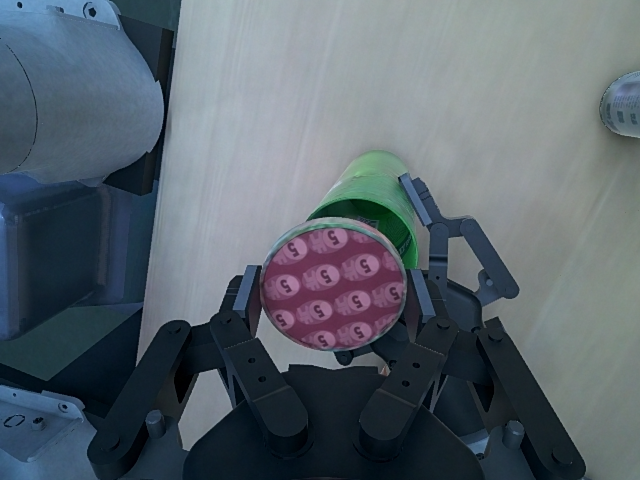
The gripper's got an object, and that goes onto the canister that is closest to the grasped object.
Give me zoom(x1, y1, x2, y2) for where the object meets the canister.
zoom(250, 160, 500, 410)
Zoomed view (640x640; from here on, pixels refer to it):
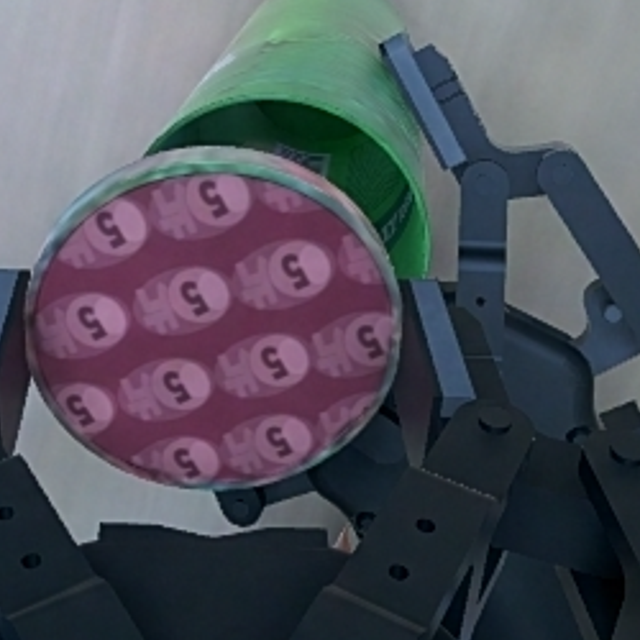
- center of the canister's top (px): (270, 247)
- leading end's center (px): (212, 317)
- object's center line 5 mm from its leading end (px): (212, 330)
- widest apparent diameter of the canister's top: 317 px
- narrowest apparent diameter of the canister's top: 291 px
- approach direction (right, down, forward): [0.19, -0.31, 0.93]
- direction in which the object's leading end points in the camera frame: [0.02, -0.41, 0.91]
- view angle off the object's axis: 30°
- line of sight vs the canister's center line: 21°
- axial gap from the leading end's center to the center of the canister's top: 0.0256 m
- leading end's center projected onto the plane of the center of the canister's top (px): (231, 268)

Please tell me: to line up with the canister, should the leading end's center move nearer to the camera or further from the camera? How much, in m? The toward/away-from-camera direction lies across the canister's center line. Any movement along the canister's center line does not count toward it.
nearer, 0.0076 m

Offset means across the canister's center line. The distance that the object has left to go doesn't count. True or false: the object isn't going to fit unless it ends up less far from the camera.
True

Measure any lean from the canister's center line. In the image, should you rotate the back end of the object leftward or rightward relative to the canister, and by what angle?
Leftward, 11°

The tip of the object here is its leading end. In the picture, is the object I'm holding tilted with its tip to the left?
Yes

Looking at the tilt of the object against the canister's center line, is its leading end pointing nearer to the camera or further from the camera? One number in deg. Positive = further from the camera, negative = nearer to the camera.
-3

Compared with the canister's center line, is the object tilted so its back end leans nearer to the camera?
no
